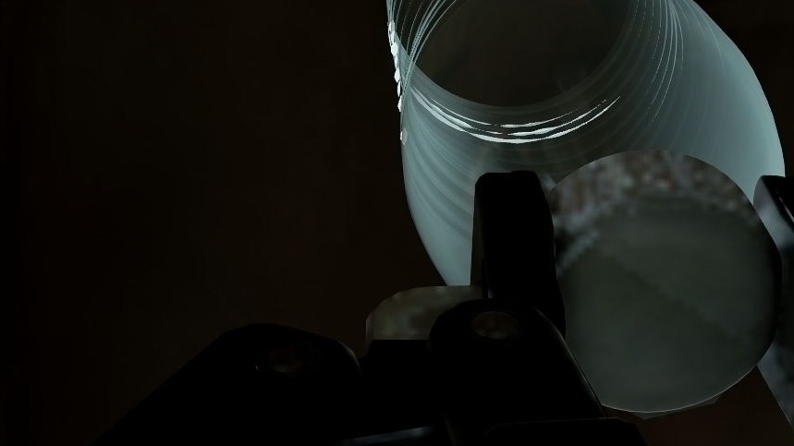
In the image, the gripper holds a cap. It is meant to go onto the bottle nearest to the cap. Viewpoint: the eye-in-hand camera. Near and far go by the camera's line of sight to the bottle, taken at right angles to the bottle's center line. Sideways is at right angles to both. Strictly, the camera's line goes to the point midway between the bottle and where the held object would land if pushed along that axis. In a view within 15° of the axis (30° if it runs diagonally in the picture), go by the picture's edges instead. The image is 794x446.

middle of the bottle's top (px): (663, 338)
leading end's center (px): (639, 261)
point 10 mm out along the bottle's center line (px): (680, 377)
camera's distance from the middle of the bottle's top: 18.4 cm
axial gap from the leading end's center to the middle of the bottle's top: 7.1 mm
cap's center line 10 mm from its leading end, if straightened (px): (655, 298)
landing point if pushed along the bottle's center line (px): (629, 236)
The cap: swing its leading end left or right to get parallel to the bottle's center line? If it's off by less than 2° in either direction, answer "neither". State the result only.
neither
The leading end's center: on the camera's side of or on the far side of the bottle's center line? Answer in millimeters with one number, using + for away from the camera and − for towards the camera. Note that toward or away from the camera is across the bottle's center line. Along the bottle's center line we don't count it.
-15.5
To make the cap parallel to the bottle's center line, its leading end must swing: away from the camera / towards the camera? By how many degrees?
away, 1.1°
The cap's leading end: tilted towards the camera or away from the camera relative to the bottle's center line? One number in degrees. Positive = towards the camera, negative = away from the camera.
1.1
